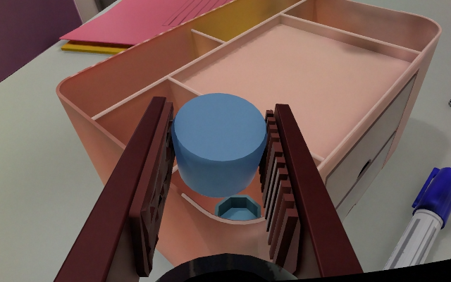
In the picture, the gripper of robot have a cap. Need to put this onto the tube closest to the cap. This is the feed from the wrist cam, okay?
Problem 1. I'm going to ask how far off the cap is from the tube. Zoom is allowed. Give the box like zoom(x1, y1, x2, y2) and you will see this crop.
zoom(90, 42, 330, 282)
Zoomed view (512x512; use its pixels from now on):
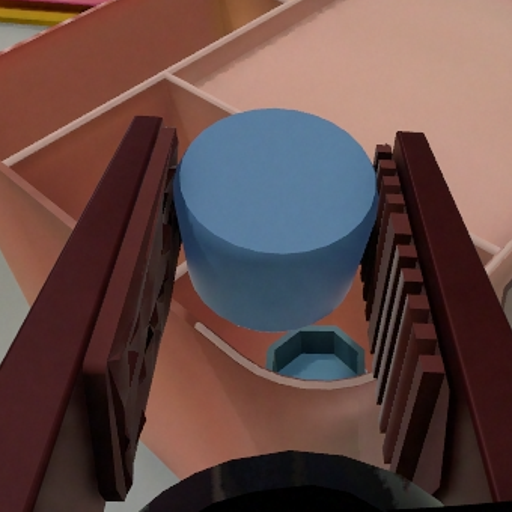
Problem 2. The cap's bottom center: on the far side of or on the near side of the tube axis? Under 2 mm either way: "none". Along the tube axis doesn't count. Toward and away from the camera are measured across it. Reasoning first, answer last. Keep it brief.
Bottom at [271, 264], tube at [315, 365]
Gap along the axis ≈ 33.3 mm
Pushed straight on, it lands at [285, 381]
Its miss has a component of 12.6 px to the near side
Scale that way ≈ 4.48 px/mm
Offset = 12.6 / 4.48 = 2.8 mm
Answer: Near side
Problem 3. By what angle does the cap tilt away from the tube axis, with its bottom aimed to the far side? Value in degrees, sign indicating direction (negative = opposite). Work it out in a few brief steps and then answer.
If it were straight, the cap would be seen about 42° from end-on
It's seen about 35° from end-on
Its back end leans 42 - 35 = 7° to the near side, so its bottom points to the far side
Answer: 7
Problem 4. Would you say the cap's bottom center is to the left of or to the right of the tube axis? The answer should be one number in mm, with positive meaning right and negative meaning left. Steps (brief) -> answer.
Bottom at [271, 264], tube at [315, 365]
Gap along the axis ≈ 33.3 mm
Pushed straight on, it lands at [285, 381]
Its miss has a component of 30.9 px left
Scale that way ≈ 5.18 px/mm
Offset = 30.9 / 5.18 = 6.0 mm
Answer: -6.0
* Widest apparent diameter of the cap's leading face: 162 px
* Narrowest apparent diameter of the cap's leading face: 133 px
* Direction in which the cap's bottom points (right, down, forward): [-0.06, 0.64, 0.77]
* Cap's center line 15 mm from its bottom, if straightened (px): [262, 193]
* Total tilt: 10°
